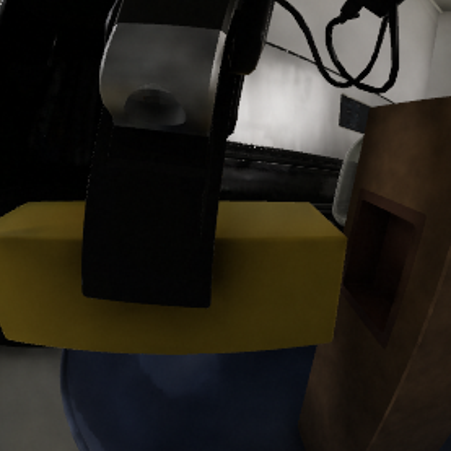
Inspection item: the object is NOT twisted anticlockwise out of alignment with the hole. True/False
True

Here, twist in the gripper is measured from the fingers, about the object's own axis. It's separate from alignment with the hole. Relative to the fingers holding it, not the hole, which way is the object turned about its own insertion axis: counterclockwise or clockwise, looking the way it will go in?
Clockwise

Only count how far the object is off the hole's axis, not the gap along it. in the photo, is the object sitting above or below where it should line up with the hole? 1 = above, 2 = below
2

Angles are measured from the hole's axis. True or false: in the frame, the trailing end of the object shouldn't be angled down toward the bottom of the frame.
True
